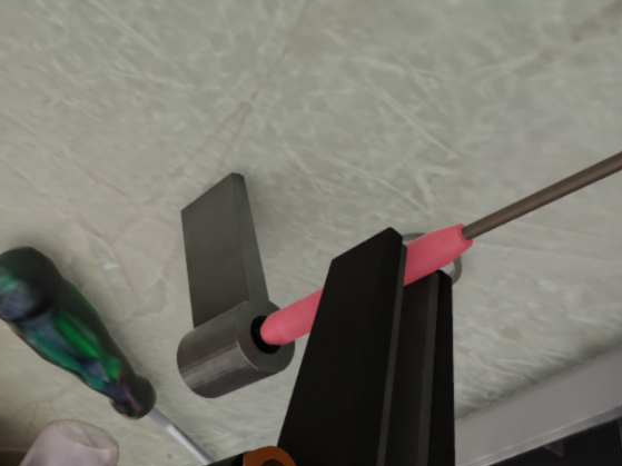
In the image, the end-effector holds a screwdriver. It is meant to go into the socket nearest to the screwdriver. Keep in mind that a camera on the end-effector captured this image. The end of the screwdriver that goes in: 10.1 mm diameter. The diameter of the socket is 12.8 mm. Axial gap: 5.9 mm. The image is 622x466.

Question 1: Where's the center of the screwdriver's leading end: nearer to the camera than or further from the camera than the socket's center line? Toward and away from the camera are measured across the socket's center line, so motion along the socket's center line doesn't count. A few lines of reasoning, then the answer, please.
Leading end at (268, 333), socket at (266, 334)
Gap along the axis ≈ 5.9 mm
Pushed straight in, it lands at (256, 339)
Its miss has a component of 11.0 px nearer to the camera
Scale that way ≈ 2.33 px/mm
Offset = 11.0 / 2.33 = 4.7 mm
Answer: Nearer

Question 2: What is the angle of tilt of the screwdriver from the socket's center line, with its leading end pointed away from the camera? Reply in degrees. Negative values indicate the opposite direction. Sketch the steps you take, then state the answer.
If it were straight, the screwdriver would be seen about 45° from end-on
It's seen about 45° from end-on
Its rear end leans 45 - 45 = 0°
Answer: 0

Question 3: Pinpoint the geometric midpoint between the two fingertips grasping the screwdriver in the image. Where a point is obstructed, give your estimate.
(389, 279)

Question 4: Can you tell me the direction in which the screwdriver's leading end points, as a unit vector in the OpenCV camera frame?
[-0.68, 0.40, 0.62]

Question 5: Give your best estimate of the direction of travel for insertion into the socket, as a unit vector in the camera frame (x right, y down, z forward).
[-0.67, 0.39, 0.62]

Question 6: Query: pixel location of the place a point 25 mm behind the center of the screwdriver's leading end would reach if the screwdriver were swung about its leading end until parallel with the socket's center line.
(326, 306)
